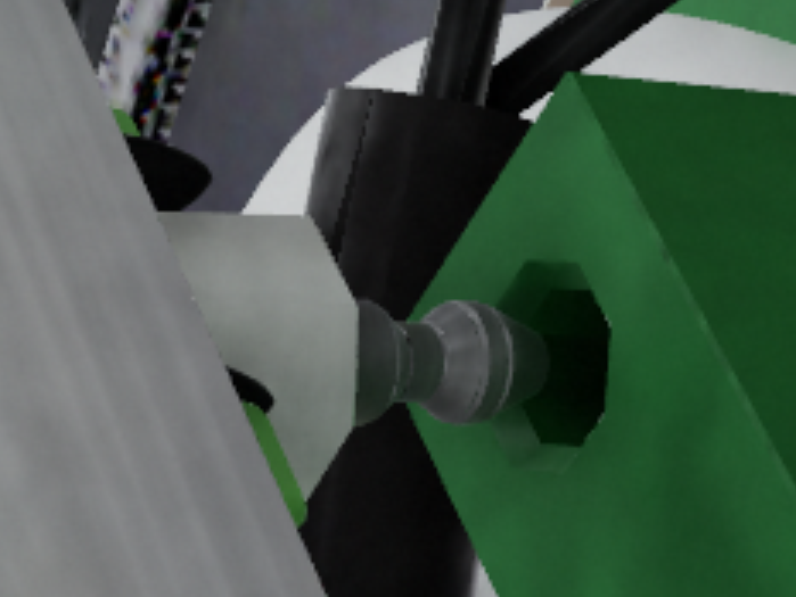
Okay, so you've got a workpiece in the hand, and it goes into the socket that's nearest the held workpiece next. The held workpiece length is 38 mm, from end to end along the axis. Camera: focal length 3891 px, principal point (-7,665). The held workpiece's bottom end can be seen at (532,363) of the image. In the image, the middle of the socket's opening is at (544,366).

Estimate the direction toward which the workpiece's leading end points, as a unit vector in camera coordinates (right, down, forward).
[0.88, -0.03, 0.48]

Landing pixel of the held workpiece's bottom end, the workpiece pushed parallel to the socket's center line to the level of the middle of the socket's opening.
(543,363)

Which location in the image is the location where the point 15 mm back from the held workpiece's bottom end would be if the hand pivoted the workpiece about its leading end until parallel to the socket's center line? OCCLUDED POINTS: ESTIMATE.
(311,350)

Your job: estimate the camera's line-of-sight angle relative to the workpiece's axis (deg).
54

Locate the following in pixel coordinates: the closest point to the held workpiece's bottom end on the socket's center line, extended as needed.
(533,365)
